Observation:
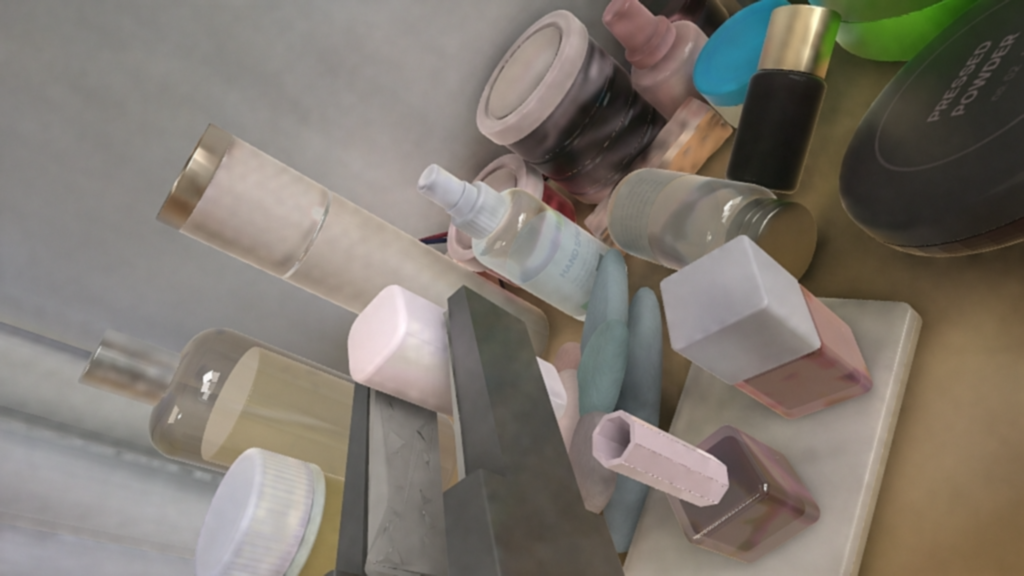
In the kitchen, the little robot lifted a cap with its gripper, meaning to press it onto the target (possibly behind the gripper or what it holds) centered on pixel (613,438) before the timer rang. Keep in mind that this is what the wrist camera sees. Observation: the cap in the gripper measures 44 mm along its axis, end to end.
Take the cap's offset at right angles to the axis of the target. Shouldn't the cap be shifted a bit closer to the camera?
No
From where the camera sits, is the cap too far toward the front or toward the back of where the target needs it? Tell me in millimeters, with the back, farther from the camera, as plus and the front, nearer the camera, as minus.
-0.8 mm
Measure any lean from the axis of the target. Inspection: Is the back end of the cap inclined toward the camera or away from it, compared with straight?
The back end is inclined 5° toward the camera.
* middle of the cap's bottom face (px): (536, 403)
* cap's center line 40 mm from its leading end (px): (388, 337)
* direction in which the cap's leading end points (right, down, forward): [0.69, 0.41, 0.59]
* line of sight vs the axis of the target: 44°
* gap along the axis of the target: 26.6 mm
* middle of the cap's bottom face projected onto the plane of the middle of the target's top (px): (615, 439)
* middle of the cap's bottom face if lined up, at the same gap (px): (534, 402)
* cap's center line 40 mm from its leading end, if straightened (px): (380, 332)
